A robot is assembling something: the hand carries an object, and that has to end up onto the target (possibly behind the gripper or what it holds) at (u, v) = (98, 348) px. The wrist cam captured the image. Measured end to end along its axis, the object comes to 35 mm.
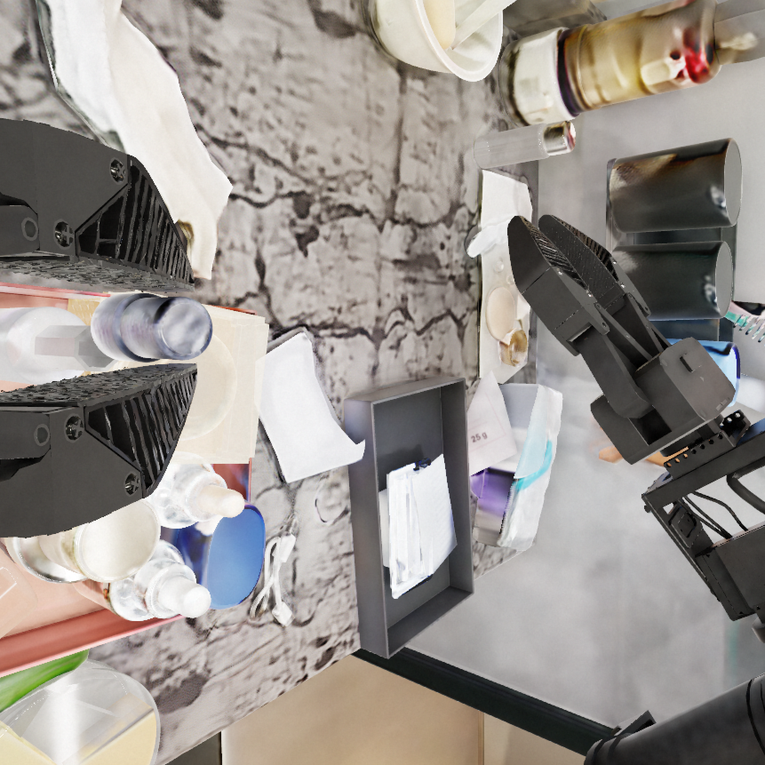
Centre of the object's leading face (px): (125, 327)
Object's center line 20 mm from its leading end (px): (158, 328)
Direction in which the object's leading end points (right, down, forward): [-0.79, -0.05, 0.61]
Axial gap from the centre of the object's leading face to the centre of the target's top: 0.0217 m
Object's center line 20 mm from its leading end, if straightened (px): (160, 327)
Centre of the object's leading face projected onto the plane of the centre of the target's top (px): (92, 327)
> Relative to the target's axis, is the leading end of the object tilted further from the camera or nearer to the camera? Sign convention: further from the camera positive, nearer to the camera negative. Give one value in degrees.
1
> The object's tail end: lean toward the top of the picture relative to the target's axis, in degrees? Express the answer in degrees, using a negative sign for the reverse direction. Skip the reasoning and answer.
0
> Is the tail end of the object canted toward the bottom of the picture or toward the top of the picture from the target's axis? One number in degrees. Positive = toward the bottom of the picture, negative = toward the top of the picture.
0
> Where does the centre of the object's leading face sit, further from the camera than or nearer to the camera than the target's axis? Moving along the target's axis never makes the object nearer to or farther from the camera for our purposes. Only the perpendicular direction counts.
Nearer
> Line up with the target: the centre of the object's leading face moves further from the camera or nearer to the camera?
Further
